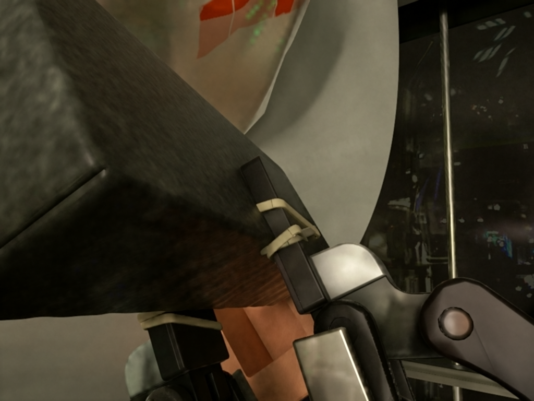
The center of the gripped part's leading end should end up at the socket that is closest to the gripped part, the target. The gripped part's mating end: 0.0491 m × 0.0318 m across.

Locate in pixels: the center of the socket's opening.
(248, 307)
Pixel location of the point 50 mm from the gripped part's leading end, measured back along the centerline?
(224, 211)
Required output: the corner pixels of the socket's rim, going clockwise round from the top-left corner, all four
(196, 283), (248, 242), (308, 335), (248, 379)
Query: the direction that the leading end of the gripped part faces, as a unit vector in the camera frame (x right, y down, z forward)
[0.36, 0.22, 0.91]
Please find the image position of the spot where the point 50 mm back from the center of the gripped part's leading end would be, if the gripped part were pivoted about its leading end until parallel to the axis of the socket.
(225, 204)
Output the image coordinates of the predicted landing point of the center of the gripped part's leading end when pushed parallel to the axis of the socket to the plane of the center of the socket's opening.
(290, 242)
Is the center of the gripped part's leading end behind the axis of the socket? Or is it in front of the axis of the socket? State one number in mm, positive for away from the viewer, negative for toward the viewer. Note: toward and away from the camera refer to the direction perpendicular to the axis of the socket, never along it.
-11.5
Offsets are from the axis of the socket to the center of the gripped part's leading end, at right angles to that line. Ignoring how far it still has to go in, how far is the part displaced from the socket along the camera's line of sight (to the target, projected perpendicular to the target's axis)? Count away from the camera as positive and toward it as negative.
-11.5 mm
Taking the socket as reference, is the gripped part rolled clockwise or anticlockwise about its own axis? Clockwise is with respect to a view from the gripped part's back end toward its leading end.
clockwise
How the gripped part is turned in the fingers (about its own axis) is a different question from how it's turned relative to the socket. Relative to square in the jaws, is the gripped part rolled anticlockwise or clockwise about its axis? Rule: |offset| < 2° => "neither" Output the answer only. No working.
anticlockwise
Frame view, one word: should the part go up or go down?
down
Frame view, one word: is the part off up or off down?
up
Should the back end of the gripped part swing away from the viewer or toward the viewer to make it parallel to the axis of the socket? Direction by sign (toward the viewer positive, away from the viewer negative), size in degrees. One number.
0
